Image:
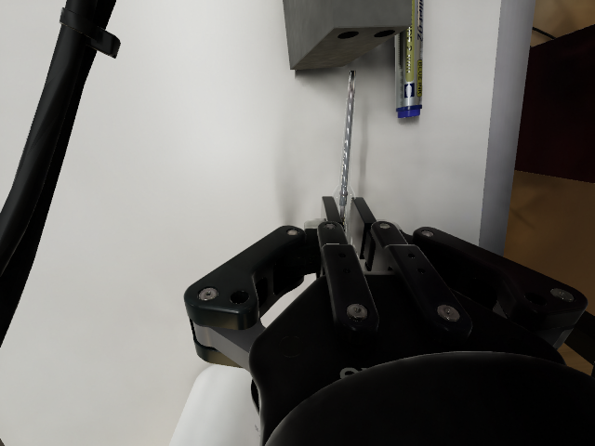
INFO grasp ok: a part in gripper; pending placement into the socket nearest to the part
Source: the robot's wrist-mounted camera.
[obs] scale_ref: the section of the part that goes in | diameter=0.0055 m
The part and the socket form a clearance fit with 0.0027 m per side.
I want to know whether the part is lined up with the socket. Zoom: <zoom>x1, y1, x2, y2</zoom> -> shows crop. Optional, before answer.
<zoom>280, 0, 440, 160</zoom>
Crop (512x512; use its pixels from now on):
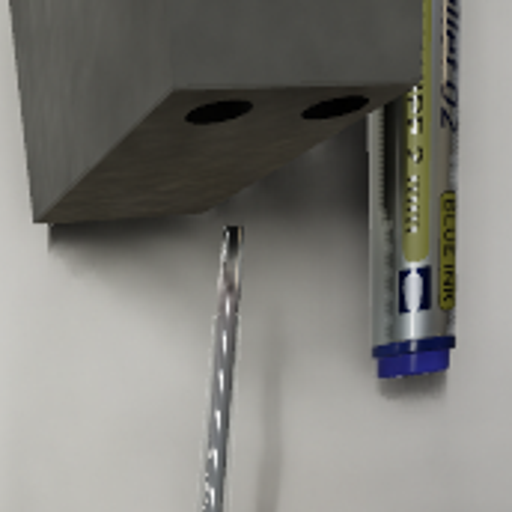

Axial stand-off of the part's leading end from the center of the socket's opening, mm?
16 mm

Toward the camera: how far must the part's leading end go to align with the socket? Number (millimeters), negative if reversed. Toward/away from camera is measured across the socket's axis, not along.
2

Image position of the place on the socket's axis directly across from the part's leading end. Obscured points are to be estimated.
(224, 225)

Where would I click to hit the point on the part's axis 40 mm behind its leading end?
(215, 474)

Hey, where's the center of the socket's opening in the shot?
(218, 112)

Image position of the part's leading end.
(234, 226)

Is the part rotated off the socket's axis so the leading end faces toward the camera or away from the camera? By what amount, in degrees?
Away, 4°

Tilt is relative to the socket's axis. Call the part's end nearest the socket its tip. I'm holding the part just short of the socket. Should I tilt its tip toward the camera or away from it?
Toward the camera.

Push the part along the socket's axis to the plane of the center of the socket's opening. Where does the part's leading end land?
(228, 114)

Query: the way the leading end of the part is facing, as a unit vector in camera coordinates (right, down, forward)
[0.03, -0.96, -0.27]

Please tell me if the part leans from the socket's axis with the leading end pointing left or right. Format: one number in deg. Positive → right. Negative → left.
8

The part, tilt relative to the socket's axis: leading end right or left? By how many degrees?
Right, 8°

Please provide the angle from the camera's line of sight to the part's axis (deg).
77°
